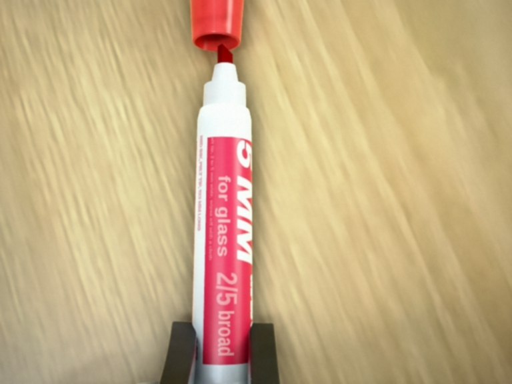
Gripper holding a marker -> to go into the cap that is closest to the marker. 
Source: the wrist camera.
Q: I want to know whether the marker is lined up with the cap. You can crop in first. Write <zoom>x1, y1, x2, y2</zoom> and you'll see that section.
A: <zoom>140, 10, 280, 150</zoom>
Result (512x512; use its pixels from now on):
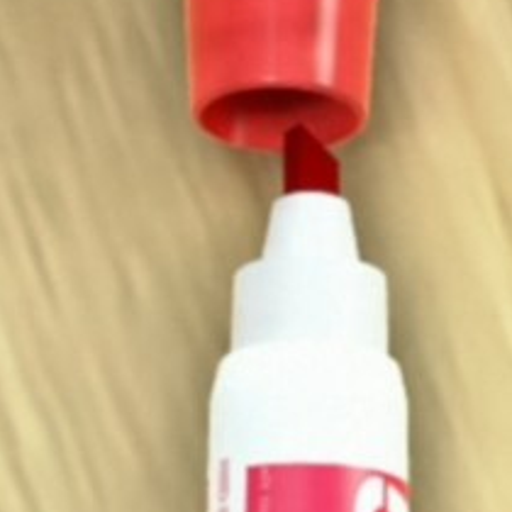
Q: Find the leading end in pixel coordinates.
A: (304, 131)
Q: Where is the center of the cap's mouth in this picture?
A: (278, 118)
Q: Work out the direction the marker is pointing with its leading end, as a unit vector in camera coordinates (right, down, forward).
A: [0.00, -0.99, 0.15]
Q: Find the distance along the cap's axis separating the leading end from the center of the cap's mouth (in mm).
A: 1.1
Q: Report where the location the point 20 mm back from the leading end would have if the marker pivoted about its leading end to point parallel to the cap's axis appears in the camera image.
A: (300, 358)
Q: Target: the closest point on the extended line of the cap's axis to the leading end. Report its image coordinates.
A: (278, 131)
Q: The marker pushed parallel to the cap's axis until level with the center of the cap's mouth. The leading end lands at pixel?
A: (304, 118)
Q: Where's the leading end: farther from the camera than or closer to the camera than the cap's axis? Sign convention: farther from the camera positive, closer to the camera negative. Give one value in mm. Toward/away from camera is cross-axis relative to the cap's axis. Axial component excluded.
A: -0.2
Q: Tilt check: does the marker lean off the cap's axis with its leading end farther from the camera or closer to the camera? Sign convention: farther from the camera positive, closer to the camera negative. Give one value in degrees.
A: 0
